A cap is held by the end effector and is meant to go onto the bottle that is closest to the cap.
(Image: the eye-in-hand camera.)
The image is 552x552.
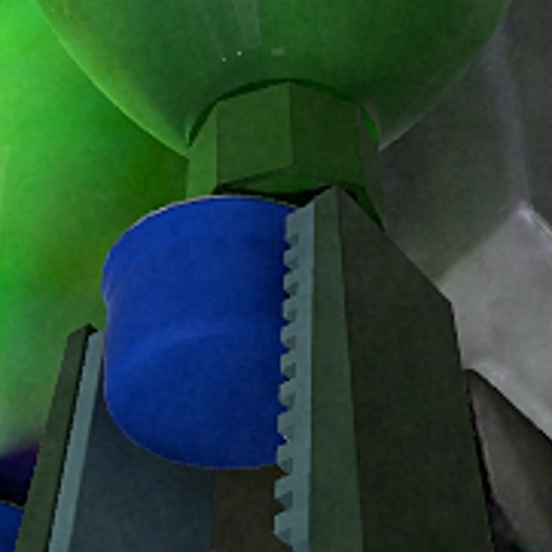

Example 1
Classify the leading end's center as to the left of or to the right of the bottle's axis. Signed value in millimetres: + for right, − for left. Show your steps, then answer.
Leading end at x=228, y=281, bottle at x=286, y=236
Gap along the axis ≈ 4.6 mm
Pushed straight on, it lands at x=228, y=252
Its miss has a component of 58.4 px left
Scale that way ≈ 7.92 px/mm
Offset = 58.4 / 7.92 = 7.4 mm
=> -7.4
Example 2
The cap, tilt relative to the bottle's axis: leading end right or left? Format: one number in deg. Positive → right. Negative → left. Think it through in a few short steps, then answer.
Leading end at x=228, y=281
10 mm back along its center line: x=230, y=346
If it were straight, that would be at x=228, y=345
The difference has a component of 1.5 px right
At about 8.38 px/mm, that's 1.5 / 8.38 = 0.2 mm
Its rear end leans asin(0.2 / 10) = 1° that way, so its leading end points left
=> -1
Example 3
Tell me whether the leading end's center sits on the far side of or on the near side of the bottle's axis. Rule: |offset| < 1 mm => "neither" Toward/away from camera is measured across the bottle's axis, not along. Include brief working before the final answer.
Leading end at x=228, y=281, bottle at x=286, y=236
Gap along the axis ≈ 4.6 mm
Pushed straight on, it lands at x=228, y=252
Its miss has a component of 15.8 px to the far side
Scale that way ≈ 5.27 px/mm
Offset = 15.8 / 5.27 = 3.0 mm
=> Far side
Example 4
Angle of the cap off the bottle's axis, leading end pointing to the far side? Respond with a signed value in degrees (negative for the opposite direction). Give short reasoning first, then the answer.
If it were straight, the cap would be seen about 50° from end-on
It's seen about 50° from end-on
Its rear end leans 50 - 50 = 0°
=> 0
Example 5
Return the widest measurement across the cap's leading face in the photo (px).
252 px
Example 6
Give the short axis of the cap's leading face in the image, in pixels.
162 px
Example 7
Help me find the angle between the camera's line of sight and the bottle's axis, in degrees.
48 degrees
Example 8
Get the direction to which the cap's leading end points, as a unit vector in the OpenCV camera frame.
[-0.02, -0.68, 0.73]
